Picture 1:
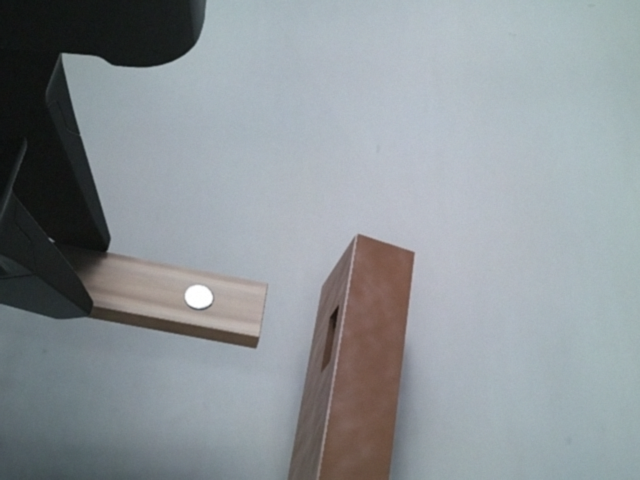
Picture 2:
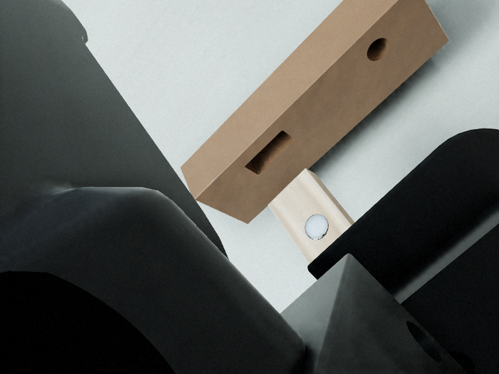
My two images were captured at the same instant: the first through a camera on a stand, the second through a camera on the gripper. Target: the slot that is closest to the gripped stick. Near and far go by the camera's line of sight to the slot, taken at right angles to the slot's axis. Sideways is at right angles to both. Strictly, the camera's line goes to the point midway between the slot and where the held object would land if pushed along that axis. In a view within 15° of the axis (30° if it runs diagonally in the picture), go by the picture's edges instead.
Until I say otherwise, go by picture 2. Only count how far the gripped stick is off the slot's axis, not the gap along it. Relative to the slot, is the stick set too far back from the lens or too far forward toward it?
Too far forward toward the lens, 2 mm.
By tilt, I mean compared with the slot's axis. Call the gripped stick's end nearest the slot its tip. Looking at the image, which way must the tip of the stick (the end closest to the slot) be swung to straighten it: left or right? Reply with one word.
right
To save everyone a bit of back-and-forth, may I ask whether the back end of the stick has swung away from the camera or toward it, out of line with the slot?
Away
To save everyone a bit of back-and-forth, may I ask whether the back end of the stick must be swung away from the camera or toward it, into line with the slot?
Toward
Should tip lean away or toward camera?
away
